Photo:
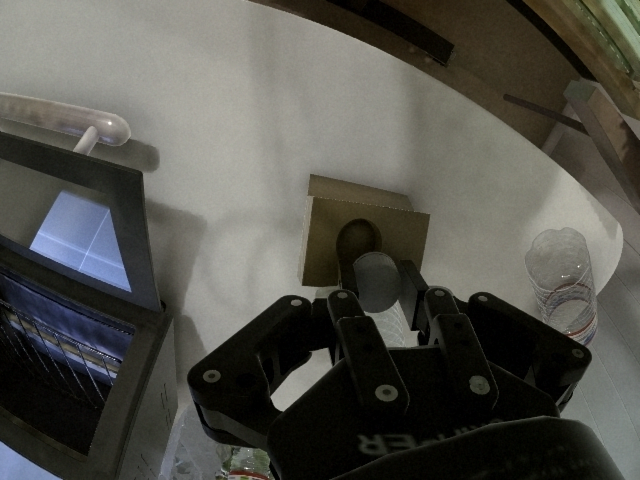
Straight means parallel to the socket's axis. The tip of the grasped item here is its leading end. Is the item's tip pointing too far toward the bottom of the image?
No
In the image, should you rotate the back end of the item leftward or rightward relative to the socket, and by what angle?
Rightward, 13°
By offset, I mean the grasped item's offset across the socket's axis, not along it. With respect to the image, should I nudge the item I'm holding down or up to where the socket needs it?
up
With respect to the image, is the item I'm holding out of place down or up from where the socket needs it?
down
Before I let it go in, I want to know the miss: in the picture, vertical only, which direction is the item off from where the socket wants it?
Down
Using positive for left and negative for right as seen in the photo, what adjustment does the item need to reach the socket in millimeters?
+5.7 mm
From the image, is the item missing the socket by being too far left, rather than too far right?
No
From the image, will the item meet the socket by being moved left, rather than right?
Yes
